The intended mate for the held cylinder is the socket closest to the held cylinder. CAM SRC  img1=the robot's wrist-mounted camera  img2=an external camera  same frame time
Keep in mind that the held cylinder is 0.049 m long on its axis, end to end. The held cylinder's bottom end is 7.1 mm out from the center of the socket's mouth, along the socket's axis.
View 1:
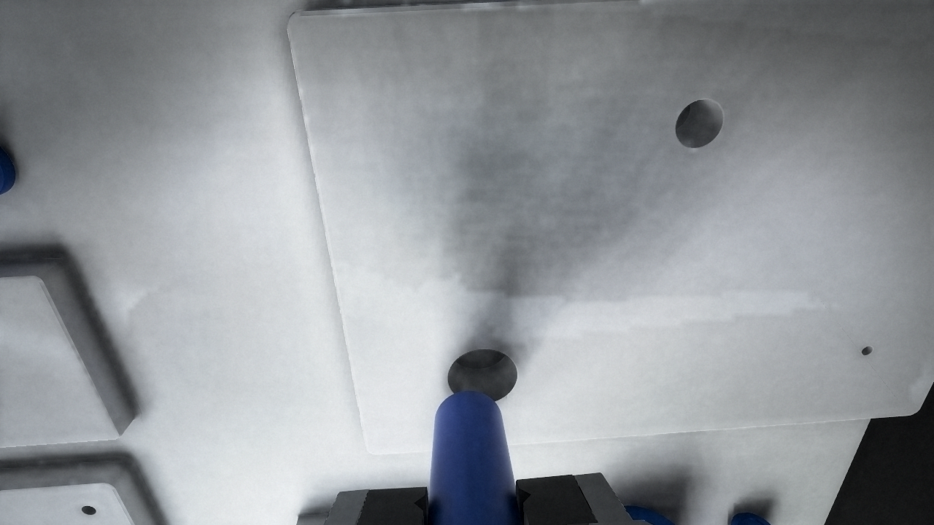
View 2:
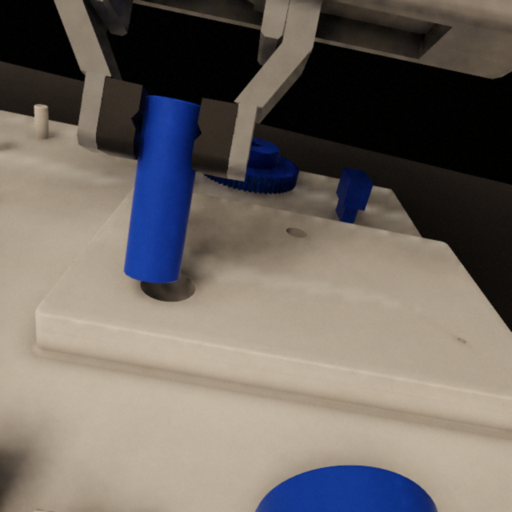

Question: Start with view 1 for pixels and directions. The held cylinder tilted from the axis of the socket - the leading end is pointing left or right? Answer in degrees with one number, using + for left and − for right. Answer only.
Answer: 0
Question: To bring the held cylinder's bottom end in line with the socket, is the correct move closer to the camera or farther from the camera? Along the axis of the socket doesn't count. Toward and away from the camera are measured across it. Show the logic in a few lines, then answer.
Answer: View 1: leading end at (468, 421), socket at (482, 377)
View 2: leading end at (151, 275), socket at (168, 285)
Let g be the gap along the axis, d the offset away from view 1's camera, and s the offset to the right in view 1
s ≈ -4.4 mm
In view 1 it looks 9.7 mm out along the axis: 0.65 g + 0.76 d + 0.02 s = 9.7
In view 2 it looks 2.5 mm out along the axis: 0.83 g - 0.55 d - 0.05 s = 2.5
Solving: g = 7.2 mm, d = 6.7 mm
Answer: closer
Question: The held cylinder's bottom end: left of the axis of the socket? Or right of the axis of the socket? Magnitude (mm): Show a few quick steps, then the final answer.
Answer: Leading end at (468, 421), socket at (482, 377)
Gap along the axis ≈ 7.1 mm
Pushed straight in, it lands at (466, 400)
Its miss has a component of 18.0 px left
Scale that way ≈ 4.05 px/mm
Offset = 18.0 / 4.05 = 4.4 mm
Answer: left, 4.4 mm
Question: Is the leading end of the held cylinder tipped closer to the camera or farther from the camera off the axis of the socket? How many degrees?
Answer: farther, 17 degrees
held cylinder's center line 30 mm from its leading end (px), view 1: (473, 505)
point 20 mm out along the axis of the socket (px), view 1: (490, 441)
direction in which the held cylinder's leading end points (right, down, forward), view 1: [-0.03, -0.18, 0.98]
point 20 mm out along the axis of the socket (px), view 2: (175, 228)
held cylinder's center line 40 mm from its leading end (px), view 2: (171, 136)
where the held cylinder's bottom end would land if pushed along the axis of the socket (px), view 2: (149, 295)
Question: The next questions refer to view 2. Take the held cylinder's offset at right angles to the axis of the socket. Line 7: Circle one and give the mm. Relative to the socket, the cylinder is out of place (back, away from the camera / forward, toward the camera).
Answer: Forward, toward the camera, 6.2 mm
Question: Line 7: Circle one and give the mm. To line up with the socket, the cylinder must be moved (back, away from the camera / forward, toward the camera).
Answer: Back, away from the camera, 6.2 mm
